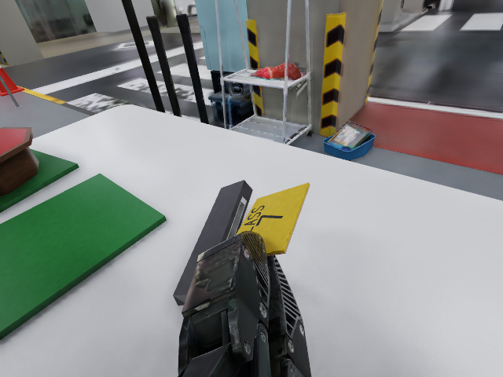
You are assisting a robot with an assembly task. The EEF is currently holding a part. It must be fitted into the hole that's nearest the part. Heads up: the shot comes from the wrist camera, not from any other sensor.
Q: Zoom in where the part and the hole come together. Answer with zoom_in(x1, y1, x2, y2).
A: zoom_in(140, 130, 330, 320)
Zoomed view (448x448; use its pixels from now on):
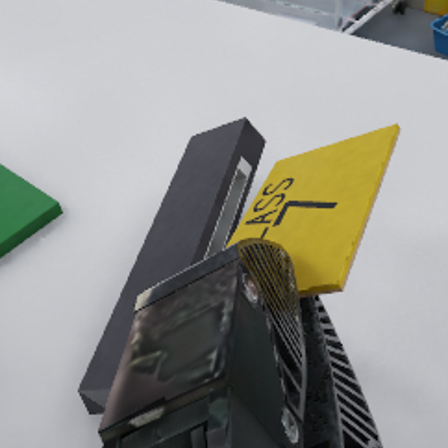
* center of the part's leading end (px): [240, 228]
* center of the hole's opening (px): [213, 254]
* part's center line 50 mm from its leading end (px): [374, 195]
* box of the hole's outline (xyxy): [171, 167, 247, 360]
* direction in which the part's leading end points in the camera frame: [-0.78, 0.27, 0.57]
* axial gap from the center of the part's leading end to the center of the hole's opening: 17 mm
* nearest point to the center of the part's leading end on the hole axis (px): [251, 246]
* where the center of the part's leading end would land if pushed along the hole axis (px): [202, 237]
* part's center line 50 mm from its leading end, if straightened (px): [374, 197]

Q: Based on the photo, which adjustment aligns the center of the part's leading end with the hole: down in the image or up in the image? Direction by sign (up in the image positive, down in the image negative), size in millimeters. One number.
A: -6

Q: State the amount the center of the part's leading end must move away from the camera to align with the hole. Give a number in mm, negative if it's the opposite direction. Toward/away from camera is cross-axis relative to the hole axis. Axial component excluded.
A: 4

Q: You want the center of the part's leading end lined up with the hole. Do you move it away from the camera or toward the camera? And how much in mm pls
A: away, 4 mm

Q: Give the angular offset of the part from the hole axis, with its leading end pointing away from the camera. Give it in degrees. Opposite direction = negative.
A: 0

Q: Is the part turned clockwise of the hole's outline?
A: Yes.

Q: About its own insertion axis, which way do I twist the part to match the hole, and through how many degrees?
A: Counterclockwise, through 13 degrees.
